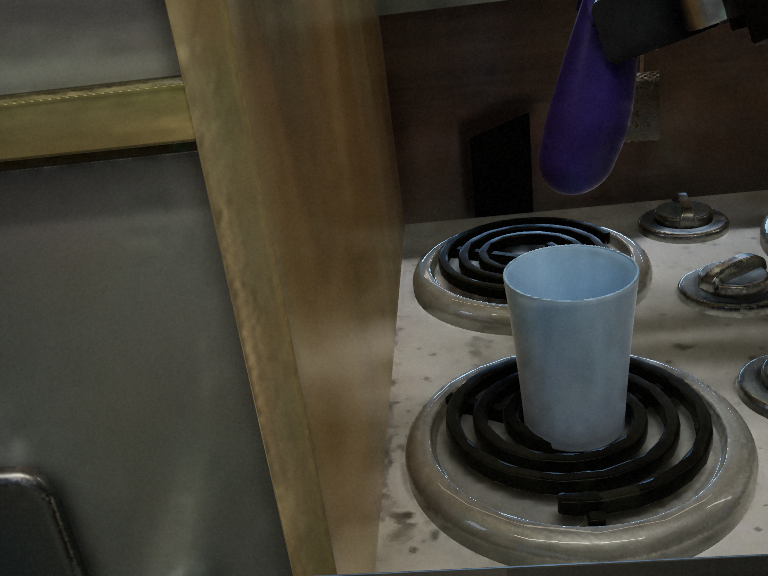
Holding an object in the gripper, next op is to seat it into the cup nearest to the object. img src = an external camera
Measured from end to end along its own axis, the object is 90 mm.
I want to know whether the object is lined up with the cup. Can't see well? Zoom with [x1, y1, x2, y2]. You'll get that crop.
[350, 0, 760, 410]
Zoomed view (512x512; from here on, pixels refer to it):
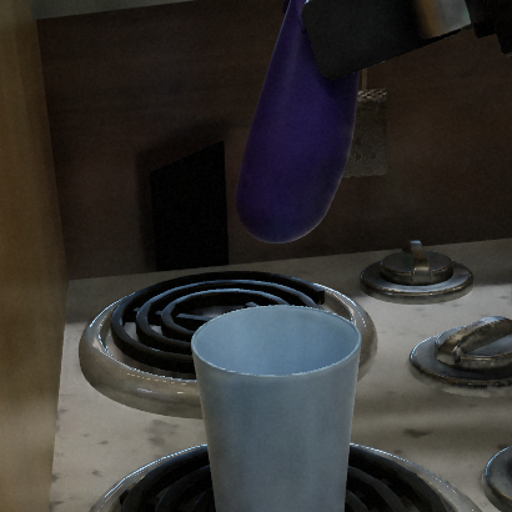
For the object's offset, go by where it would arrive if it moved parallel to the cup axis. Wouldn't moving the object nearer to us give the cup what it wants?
Yes
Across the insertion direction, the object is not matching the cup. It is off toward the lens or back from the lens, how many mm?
Back from the lens, 30.9 mm.
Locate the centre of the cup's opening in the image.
(275, 338)
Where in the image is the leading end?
(269, 240)
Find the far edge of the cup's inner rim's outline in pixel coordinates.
(274, 306)
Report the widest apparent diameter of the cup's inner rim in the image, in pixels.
162 px
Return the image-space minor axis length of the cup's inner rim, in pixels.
68 px
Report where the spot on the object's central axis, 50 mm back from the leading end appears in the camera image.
(308, 77)
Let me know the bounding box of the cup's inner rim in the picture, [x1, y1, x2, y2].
[194, 306, 356, 375]
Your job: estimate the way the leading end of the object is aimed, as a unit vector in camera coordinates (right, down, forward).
[-0.13, 0.88, 0.46]
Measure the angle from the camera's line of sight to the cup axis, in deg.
65°
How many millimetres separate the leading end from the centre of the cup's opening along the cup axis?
19.0 mm
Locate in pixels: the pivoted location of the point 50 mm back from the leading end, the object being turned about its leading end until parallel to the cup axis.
(264, 75)
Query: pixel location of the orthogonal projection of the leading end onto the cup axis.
(273, 277)
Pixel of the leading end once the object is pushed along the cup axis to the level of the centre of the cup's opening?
(270, 297)
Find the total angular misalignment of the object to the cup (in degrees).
14°
